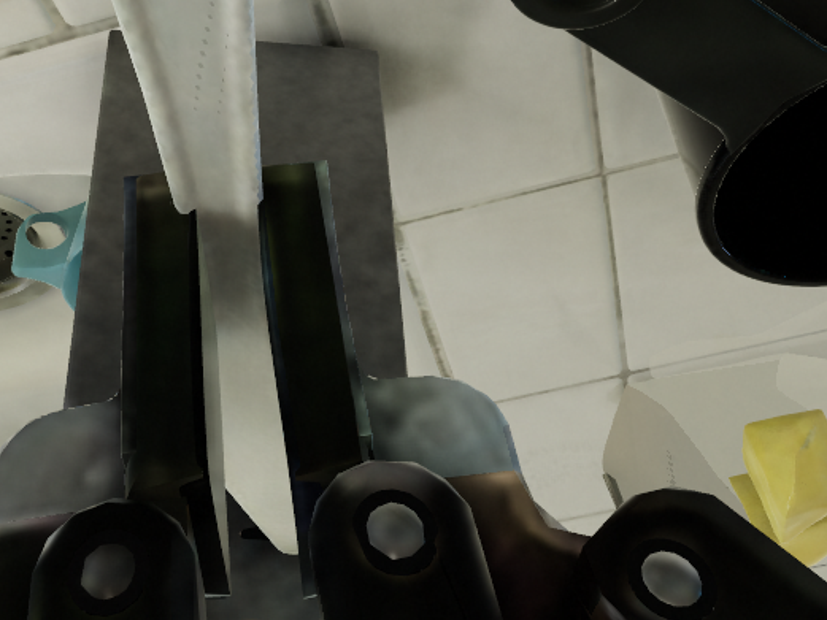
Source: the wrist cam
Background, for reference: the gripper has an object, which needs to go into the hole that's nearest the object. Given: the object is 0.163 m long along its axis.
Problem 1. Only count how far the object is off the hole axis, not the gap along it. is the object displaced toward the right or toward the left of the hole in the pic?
toward the right
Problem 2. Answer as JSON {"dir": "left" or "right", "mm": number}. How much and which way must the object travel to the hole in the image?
{"dir": "left", "mm": 4}
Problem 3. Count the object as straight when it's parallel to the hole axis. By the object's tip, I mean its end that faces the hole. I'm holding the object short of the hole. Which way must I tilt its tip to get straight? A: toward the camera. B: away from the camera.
A
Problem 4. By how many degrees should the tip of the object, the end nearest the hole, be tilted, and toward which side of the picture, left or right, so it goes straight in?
10° to the left
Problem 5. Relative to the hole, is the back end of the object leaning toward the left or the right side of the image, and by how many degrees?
Toward the left side, 10 degrees
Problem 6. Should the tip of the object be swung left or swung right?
It should be swung left.
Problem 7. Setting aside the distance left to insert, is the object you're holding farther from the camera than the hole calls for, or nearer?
Nearer
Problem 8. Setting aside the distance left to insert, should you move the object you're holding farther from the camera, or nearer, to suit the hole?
Farther
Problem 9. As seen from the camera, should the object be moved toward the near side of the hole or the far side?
far
